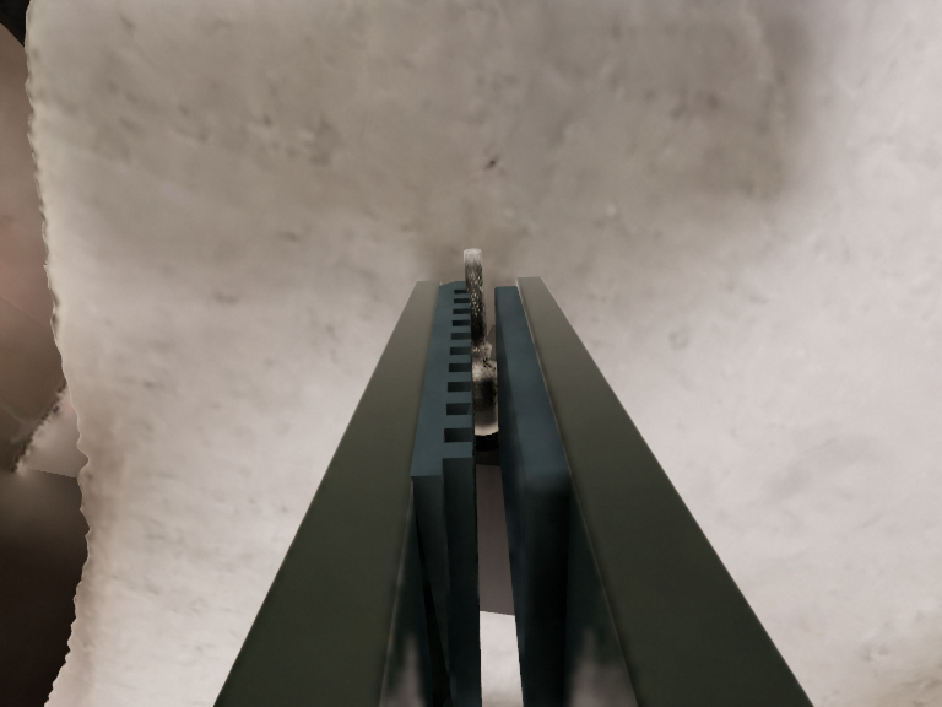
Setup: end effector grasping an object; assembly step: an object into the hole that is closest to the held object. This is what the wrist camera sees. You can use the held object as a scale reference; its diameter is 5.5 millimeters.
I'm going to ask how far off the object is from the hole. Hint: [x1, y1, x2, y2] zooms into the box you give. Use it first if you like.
[310, 160, 630, 480]
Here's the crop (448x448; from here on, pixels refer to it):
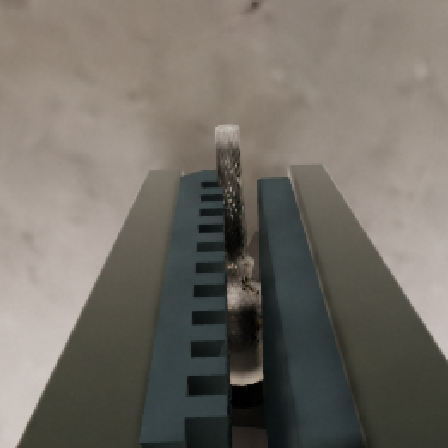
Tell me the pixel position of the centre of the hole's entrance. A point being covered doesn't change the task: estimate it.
[241, 392]
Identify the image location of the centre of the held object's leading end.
[242, 376]
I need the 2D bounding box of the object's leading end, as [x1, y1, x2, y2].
[215, 361, 269, 392]
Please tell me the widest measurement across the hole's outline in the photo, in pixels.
60 px
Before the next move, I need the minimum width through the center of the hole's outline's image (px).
30 px
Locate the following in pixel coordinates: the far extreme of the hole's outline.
[241, 378]
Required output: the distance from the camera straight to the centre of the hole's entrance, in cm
9.2 cm
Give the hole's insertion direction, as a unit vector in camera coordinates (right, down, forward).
[0.01, 0.93, 0.37]
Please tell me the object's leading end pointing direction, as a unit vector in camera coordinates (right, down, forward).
[0.06, 0.89, 0.45]
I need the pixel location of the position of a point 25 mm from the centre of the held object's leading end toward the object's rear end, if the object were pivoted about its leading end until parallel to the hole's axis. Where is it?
[241, 139]
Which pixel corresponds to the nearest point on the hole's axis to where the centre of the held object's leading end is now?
[241, 363]
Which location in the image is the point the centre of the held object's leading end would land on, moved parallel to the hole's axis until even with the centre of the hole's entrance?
[242, 406]
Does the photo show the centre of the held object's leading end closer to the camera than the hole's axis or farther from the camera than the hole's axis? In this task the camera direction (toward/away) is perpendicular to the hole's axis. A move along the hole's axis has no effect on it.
closer
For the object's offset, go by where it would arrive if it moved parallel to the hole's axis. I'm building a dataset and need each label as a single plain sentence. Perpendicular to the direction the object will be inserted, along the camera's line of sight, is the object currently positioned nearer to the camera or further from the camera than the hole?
It is positioned nearer to the camera.
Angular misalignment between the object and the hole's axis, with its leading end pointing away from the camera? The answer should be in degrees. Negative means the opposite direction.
5
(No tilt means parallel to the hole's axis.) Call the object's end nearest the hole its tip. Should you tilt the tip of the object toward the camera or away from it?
toward
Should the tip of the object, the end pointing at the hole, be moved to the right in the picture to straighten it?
No
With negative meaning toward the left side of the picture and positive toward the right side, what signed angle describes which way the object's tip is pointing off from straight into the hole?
+3°
